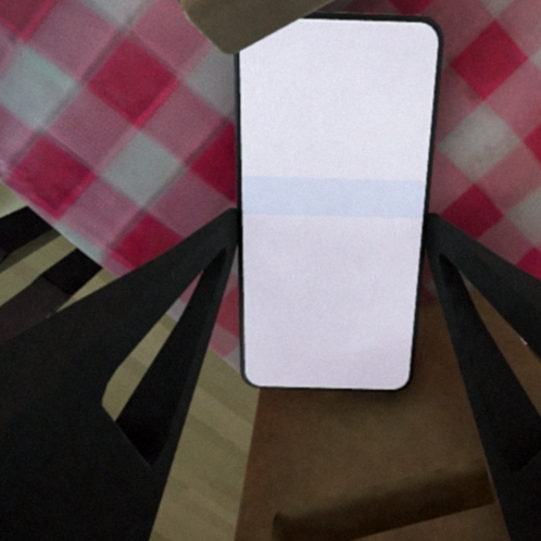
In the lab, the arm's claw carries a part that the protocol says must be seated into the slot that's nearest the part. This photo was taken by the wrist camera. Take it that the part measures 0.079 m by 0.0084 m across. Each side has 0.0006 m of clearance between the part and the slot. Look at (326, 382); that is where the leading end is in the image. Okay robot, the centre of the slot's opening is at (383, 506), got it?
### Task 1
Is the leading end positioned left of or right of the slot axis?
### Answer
left
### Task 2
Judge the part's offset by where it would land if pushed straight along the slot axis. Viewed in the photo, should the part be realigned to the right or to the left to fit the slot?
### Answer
Right
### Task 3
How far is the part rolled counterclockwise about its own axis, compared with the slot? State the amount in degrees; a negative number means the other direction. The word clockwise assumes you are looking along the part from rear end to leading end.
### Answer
-3
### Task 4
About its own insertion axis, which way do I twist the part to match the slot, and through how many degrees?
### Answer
Counterclockwise, through 3 degrees.
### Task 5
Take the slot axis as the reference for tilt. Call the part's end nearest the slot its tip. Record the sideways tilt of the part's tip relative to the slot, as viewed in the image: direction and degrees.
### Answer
Left, 16°
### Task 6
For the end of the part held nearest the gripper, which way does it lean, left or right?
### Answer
right
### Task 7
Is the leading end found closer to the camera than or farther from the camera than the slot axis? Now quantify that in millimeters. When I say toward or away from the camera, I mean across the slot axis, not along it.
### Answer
35.5 mm farther
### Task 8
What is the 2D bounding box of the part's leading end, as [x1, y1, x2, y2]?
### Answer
[249, 371, 403, 394]
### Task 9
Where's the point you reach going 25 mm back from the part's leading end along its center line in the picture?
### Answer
(328, 336)
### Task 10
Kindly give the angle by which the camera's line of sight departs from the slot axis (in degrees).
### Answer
22
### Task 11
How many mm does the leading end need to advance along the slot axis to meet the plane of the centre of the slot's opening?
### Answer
10.5 mm
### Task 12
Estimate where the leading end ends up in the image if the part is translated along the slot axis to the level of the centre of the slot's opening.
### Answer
(331, 399)
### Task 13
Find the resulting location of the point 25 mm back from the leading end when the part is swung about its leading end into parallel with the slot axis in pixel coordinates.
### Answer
(313, 341)
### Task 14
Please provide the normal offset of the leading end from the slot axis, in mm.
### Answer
36.2
